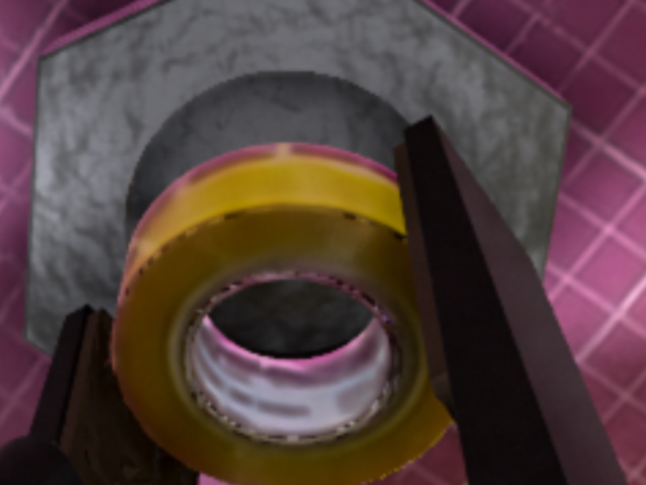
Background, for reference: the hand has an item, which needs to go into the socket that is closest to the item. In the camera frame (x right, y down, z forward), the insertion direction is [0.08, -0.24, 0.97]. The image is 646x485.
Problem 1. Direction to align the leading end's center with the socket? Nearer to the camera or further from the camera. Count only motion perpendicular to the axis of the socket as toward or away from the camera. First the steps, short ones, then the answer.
Leading end at (289, 287), socket at (285, 229)
Gap along the axis ≈ 13.7 mm
Pushed straight in, it lands at (288, 252)
Its miss has a component of 23.2 px further from the camera
Scale that way ≈ 6.49 px/mm
Offset = 23.2 / 6.49 = 3.6 mm
Answer: Nearer
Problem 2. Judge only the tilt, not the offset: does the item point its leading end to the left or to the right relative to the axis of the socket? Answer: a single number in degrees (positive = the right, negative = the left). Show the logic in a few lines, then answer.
Leading end at (289, 287)
10 mm back along its center line: (290, 332)
If it were straight, that would be at (291, 316)
The difference has a component of 1.7 px to the left
At about 7.86 px/mm, that's 1.7 / 7.86 = 0.2 mm
Its back end leans asin(0.2 / 10) = 1° that way, so its leading end points to the right
Answer: 1
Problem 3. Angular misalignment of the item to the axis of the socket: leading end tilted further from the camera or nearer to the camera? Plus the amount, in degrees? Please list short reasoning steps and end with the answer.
If it were straight, the item would be seen about 21° from end-on
It's seen about 35° from end-on
Its back end leans 35 - 21 = 14° further from the camera, so its leading end points nearer to the camera
Answer: Nearer, 14°
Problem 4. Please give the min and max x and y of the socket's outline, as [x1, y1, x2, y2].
[124, 70, 449, 378]
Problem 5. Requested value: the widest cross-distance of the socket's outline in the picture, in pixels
326 px
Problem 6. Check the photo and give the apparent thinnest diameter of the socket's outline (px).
307 px
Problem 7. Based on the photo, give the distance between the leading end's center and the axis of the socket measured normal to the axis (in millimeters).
3.6 mm
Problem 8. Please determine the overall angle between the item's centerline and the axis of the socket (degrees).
14°
